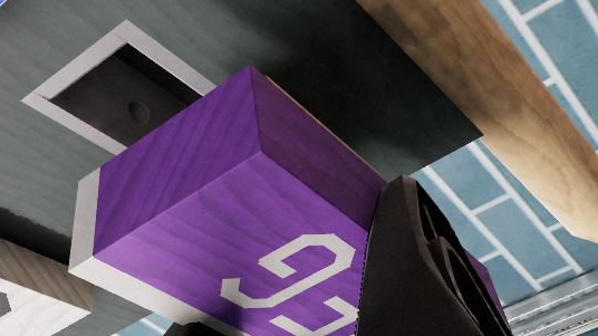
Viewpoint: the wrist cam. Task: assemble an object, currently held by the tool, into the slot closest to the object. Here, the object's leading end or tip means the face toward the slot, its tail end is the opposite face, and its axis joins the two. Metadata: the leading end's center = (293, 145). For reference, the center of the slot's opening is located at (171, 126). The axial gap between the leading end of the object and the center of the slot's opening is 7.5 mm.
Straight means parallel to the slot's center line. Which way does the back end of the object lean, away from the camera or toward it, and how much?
Toward the camera, 3 degrees.
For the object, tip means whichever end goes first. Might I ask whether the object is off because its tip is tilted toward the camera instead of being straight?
No
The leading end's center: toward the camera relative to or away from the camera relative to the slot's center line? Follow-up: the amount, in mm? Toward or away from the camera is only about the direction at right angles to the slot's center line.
Away, 1.1 mm
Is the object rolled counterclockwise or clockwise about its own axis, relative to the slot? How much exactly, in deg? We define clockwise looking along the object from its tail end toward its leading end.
Clockwise, 1°
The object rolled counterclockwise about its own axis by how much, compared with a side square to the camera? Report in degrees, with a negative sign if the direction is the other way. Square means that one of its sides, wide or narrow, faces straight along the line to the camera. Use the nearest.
+30
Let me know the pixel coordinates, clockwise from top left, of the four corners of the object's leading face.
(196, 117), (265, 70), (379, 170), (317, 205)
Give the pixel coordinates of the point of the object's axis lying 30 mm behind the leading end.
(318, 280)
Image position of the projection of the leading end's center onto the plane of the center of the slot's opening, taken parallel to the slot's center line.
(288, 116)
